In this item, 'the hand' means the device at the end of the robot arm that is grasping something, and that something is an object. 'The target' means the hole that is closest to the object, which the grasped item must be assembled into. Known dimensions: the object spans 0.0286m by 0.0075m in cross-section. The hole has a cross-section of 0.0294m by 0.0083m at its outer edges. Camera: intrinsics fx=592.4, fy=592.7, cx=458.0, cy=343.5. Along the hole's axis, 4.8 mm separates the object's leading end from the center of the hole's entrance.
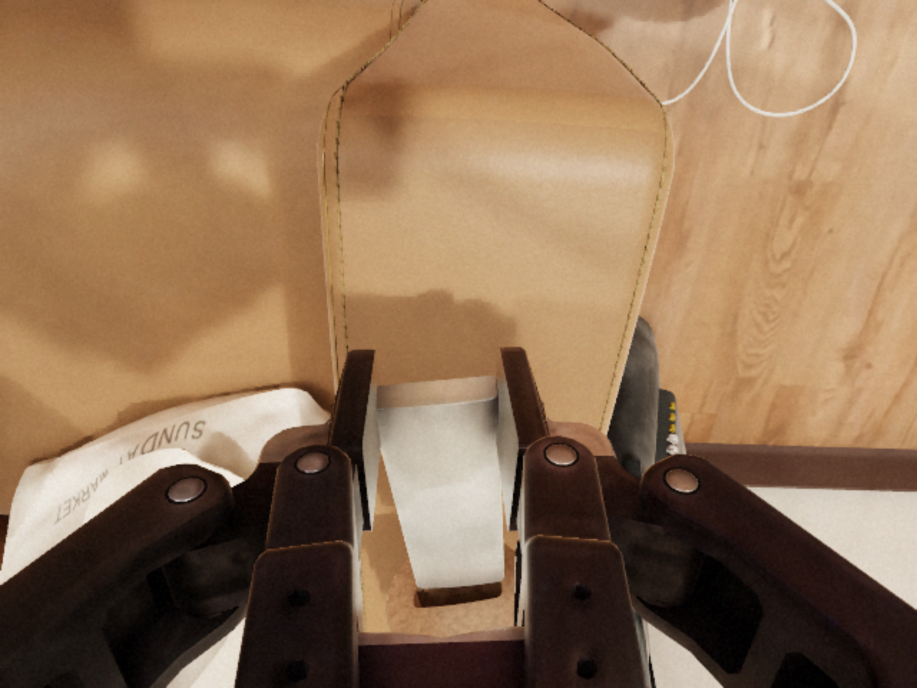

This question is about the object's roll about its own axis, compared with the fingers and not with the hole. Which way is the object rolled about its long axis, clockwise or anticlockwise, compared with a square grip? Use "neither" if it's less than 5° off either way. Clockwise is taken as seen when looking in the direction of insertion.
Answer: neither

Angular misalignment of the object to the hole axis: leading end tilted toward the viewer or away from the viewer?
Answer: Away

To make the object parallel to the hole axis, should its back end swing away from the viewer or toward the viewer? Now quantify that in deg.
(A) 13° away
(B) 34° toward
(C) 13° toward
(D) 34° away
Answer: A

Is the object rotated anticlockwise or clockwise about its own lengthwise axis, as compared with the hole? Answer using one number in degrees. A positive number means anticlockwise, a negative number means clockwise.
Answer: 1

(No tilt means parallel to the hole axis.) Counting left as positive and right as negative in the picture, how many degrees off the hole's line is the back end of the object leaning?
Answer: -4°

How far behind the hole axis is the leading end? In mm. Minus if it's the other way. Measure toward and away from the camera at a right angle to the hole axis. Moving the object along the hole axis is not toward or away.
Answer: 2.0

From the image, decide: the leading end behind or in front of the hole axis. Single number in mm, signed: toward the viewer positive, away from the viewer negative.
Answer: -2.0

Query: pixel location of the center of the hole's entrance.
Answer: x=457, y=592

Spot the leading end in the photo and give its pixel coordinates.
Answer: x=460, y=576

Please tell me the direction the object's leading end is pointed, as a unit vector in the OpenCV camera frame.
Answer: [0.07, 0.72, 0.69]

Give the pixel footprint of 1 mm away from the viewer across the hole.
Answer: 2.7

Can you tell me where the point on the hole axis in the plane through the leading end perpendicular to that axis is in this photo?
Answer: x=454, y=583

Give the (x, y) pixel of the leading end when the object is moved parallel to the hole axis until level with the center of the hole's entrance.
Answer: x=462, y=584

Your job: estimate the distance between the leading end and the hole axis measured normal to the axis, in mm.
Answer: 3.2 mm
